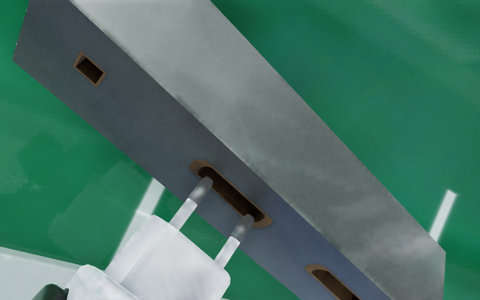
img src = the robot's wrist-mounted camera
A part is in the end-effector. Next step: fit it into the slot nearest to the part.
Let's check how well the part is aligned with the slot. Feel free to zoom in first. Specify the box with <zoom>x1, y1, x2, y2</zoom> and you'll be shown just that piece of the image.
<zoom>100, 100, 300, 300</zoom>
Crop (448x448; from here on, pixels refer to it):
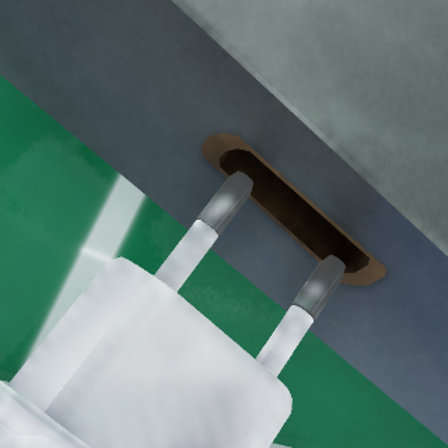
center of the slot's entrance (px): (295,213)
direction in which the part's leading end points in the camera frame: [0.55, -0.73, 0.40]
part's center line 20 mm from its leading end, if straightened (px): (229,340)
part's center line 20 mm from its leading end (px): (208,338)
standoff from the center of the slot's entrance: 1 mm

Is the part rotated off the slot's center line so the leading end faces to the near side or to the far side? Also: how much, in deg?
14° to the near side

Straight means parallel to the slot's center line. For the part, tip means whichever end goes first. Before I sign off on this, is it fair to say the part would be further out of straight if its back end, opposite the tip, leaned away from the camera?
Yes

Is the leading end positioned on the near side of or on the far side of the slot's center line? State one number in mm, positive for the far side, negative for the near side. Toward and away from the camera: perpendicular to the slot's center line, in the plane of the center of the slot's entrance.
0
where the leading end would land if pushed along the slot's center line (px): (295,214)
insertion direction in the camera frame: [0.39, -0.69, 0.62]

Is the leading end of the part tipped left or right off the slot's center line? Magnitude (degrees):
7° right

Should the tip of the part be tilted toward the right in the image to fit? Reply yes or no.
no
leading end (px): (293,217)
